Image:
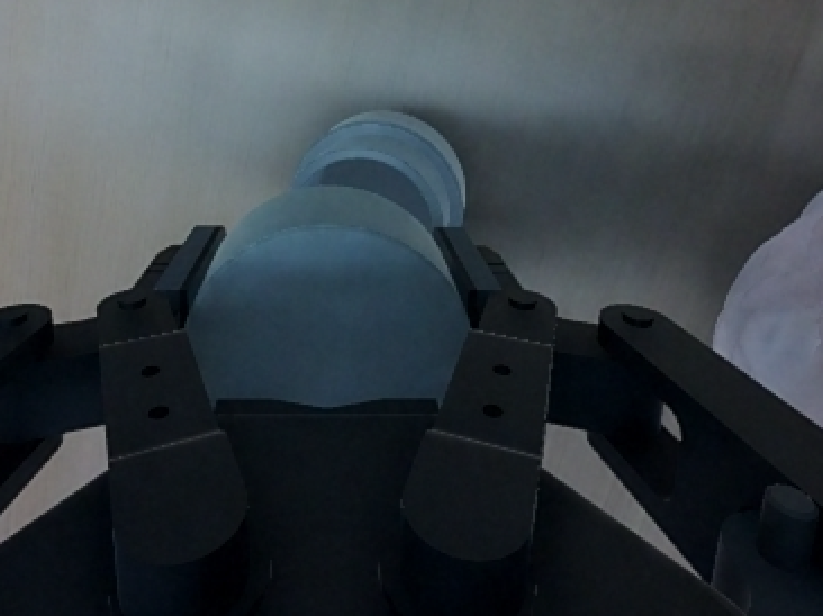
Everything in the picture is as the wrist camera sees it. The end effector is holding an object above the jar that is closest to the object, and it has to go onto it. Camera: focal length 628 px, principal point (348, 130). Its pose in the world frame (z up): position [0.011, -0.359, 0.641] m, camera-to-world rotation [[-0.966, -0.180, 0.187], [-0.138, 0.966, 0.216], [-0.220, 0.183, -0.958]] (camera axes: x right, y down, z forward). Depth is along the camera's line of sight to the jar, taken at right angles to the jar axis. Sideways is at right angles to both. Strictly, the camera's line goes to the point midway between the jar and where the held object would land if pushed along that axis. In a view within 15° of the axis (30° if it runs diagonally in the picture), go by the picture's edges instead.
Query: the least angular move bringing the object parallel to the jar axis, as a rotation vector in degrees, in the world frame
[0, 14, 0]
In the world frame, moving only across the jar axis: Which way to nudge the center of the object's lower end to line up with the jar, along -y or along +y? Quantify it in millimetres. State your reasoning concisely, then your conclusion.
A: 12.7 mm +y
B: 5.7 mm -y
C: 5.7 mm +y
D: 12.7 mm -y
Move right ≈ -2.3 mm, along [-0.94, 0.34, 0.00]
Move farther from the camera ≈ -5.2 mm, along [0.34, 0.94, 0.00]
y: -2.3 × 0.34 + -5.2 × 0.94 = -5.7 mm
So: B
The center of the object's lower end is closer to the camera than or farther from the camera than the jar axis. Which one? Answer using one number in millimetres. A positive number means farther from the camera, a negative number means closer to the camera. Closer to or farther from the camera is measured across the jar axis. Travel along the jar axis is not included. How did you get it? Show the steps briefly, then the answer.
Leading end at (329, 302), jar at (360, 228)
Gap along the axis ≈ 32.3 mm
Pushed straight on, it lands at (359, 248)
Its miss has a component of 18.1 px farther from the camera
Scale that way ≈ 3.49 px/mm
Offset = 18.1 / 3.49 = 5.2 mm
So: 5.2
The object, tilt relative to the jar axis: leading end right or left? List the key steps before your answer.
Leading end at (329, 302)
20 mm back along its center line: (328, 354)
If it were straight, that would be at (302, 350)
The difference has a component of 24.7 px right
At about 5.42 px/mm, that's 24.7 / 5.42 = 4.6 mm
Its rear end leans asin(4.6 / 20) = 13° that way, so its leading end points left
So: Left
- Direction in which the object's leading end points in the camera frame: [-0.02, -0.21, 0.98]
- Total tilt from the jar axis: 14°
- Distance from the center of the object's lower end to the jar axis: 5.7 mm
